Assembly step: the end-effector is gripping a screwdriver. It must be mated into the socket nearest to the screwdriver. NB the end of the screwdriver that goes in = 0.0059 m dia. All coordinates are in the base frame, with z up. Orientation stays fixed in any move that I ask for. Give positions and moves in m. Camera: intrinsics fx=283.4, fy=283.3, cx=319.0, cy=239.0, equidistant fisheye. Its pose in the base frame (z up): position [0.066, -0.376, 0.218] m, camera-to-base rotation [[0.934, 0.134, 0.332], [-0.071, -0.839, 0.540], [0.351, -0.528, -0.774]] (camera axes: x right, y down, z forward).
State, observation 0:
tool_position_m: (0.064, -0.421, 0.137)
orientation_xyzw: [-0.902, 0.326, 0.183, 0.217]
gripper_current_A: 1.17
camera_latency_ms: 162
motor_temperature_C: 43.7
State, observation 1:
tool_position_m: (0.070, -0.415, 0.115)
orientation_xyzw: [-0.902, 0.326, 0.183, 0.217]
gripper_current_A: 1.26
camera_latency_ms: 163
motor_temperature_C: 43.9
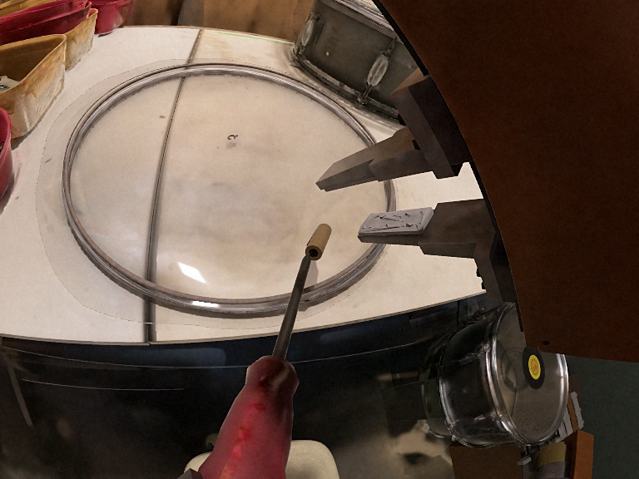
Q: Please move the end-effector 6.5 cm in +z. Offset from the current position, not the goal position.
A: (0.000, 0.000, 0.065)
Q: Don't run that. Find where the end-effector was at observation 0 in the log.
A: (0.064, -0.421, 0.137)
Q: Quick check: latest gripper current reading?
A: 1.26 A
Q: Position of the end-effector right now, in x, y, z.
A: (0.070, -0.415, 0.115)
